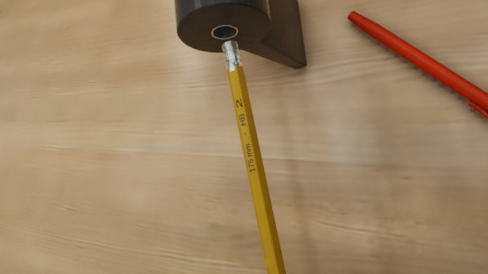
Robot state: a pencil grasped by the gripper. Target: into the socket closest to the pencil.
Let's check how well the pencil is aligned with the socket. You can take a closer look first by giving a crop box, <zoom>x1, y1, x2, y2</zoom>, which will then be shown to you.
<zoom>160, 0, 300, 140</zoom>
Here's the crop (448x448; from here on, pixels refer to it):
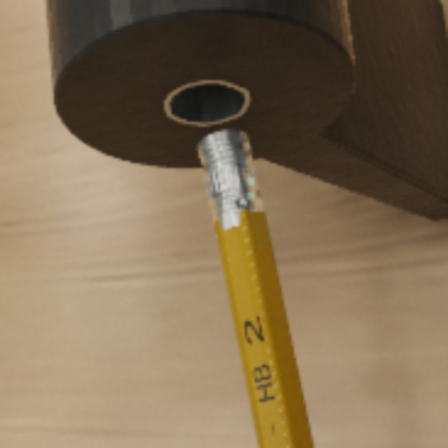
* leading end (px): (222, 143)
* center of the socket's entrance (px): (207, 104)
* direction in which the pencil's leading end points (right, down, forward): [-0.20, -0.97, 0.13]
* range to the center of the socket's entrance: 14.4 cm
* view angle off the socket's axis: 61.8 degrees
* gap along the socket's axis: 9.2 mm
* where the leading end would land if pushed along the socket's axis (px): (216, 83)
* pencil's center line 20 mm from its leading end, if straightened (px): (237, 275)
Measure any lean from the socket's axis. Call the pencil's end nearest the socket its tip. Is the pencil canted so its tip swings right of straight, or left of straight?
Left
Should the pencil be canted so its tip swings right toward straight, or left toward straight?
Right
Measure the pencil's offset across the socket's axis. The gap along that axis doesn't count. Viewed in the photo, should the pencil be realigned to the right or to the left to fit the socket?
Left
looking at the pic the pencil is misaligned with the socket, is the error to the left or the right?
to the right
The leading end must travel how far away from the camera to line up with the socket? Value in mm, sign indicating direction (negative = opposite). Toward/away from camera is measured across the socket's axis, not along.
5.6
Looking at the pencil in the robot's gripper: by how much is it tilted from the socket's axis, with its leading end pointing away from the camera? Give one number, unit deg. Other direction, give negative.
0.4
